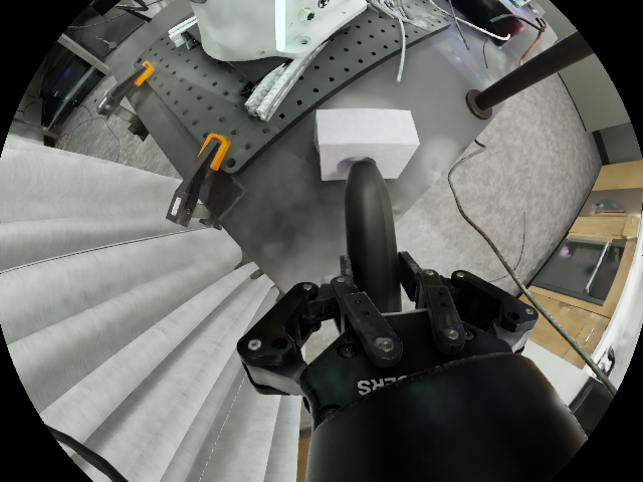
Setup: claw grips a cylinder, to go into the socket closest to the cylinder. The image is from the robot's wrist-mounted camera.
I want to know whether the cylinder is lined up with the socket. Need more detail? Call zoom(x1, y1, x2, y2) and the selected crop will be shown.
zoom(250, 100, 460, 310)
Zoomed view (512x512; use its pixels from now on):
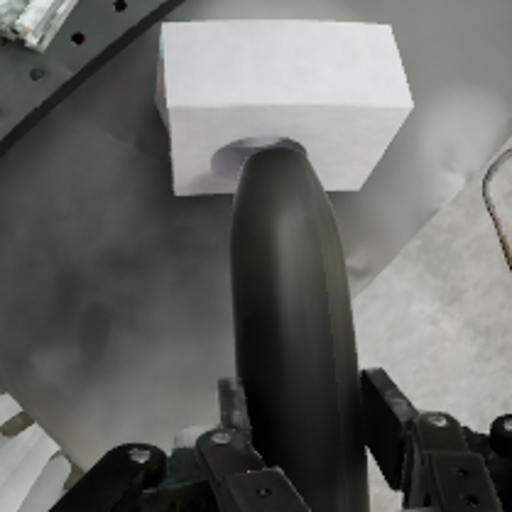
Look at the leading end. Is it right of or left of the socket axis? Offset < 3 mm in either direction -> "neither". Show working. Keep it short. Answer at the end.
Leading end at (275, 164), socket at (258, 160)
Gap along the axis ≈ 4.1 mm
Pushed straight in, it lands at (273, 154)
Its miss has a component of 15.6 px right
Scale that way ≈ 2.71 px/mm
Offset = 15.6 / 2.71 = 5.8 mm
Answer: right
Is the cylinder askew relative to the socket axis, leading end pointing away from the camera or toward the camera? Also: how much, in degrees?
6° away
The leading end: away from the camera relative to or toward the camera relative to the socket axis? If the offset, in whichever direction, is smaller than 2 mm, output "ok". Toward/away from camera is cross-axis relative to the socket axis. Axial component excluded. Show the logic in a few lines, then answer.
Leading end at (275, 164), socket at (258, 160)
Gap along the axis ≈ 4.1 mm
Pushed straight in, it lands at (273, 154)
Its miss has a component of 4.6 px toward the camera
Scale that way ≈ 1.23 px/mm
Offset = 4.6 / 1.23 = 3.7 mm
Answer: toward
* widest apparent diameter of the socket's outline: 98 px
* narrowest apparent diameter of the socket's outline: 45 px
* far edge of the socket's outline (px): (262, 181)
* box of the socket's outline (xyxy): [210, 135, 307, 182]
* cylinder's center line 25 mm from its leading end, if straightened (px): (283, 228)
